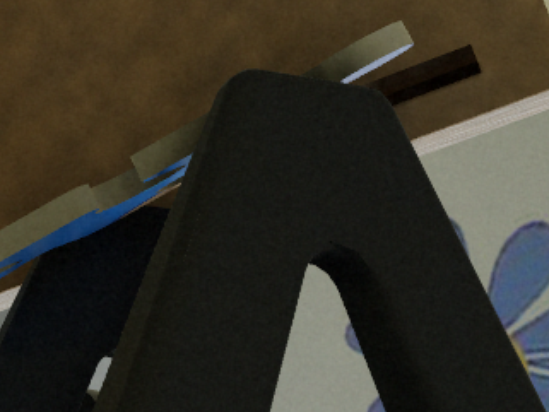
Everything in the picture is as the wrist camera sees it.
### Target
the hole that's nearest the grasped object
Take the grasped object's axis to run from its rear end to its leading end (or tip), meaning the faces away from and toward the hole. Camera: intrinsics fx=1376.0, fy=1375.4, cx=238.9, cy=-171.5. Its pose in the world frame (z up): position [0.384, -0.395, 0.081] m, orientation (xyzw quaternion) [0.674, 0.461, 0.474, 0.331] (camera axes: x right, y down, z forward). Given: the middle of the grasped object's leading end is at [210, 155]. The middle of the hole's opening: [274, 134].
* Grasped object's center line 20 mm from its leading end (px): [147, 173]
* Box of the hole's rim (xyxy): [77, 44, 481, 221]
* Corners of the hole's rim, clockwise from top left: [77, 193], [470, 44], [481, 72], [85, 221]
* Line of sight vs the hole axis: 14 degrees
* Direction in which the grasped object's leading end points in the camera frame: [0.27, 0.14, 0.95]
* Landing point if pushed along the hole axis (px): [278, 162]
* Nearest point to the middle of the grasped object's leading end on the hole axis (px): [206, 121]
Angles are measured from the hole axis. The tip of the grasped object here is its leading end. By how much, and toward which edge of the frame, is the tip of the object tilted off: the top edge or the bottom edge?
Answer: 6° toward the top edge
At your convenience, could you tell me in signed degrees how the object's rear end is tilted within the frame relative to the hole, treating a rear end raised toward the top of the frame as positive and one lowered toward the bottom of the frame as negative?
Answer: -6°
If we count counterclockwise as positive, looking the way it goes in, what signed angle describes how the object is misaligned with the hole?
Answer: 8°
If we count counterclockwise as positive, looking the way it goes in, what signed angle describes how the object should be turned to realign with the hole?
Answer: -8°
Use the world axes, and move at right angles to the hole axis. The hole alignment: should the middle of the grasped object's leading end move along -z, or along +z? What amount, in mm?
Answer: 3.4 mm -z
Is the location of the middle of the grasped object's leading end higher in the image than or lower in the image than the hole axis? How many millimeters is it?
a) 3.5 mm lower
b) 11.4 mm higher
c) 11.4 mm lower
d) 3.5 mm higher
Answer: a
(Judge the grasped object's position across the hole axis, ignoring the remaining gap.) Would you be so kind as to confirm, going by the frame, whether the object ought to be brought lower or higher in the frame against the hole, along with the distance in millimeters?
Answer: Higher, 3.5 mm
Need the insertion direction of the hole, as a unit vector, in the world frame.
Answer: [0.99, 0.14, 0.00]
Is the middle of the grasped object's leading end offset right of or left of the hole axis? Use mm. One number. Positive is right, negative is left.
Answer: 0.5
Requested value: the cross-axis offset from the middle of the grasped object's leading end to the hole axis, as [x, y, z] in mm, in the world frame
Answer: [-0.1, 0.7, -3.4]
